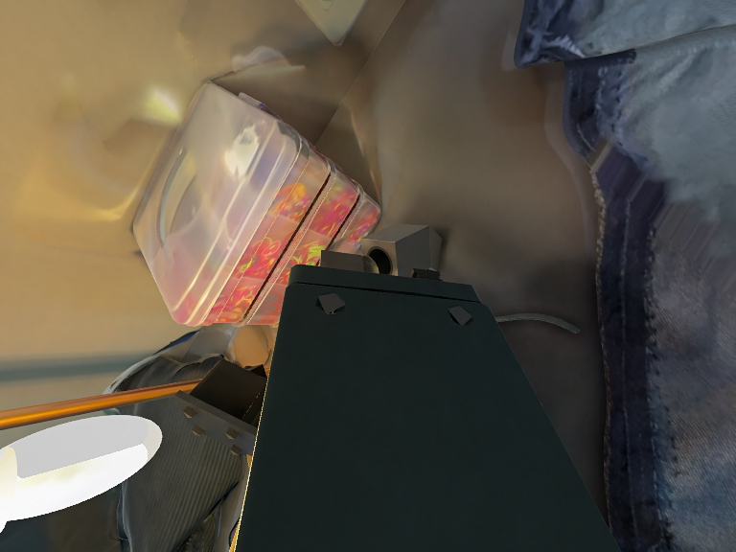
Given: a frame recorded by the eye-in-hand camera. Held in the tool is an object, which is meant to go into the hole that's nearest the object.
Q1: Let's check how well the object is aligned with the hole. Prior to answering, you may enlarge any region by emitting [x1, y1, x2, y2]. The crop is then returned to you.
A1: [330, 200, 430, 300]
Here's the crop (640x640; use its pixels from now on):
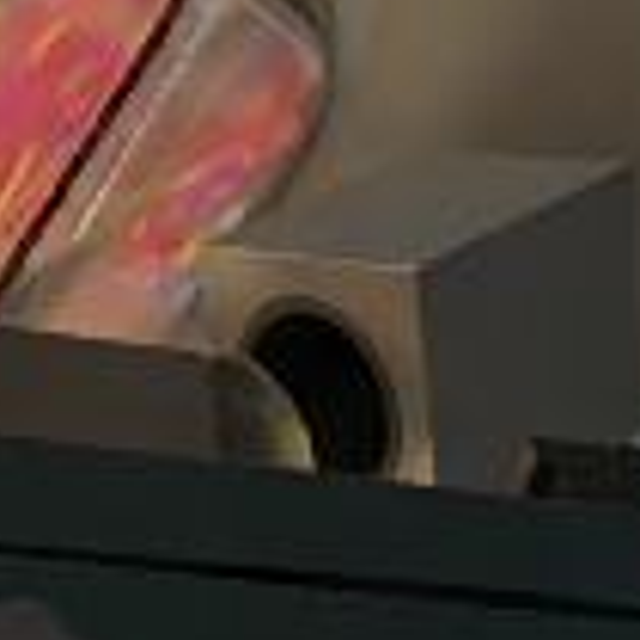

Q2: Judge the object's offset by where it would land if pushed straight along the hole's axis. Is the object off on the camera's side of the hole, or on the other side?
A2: the camera's side

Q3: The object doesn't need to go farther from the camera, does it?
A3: Yes, it does.

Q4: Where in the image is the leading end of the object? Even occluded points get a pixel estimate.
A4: x=243, y=445

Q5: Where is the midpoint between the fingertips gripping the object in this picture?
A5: x=48, y=477

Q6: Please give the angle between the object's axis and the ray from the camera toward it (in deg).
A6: 49.3

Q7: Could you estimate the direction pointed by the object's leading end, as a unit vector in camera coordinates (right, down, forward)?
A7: [0.66, -0.38, 0.64]

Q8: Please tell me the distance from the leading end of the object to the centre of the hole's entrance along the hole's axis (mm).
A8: 17.1

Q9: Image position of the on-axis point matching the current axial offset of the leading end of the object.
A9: x=214, y=462

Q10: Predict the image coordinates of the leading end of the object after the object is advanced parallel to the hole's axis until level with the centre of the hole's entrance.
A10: x=345, y=390
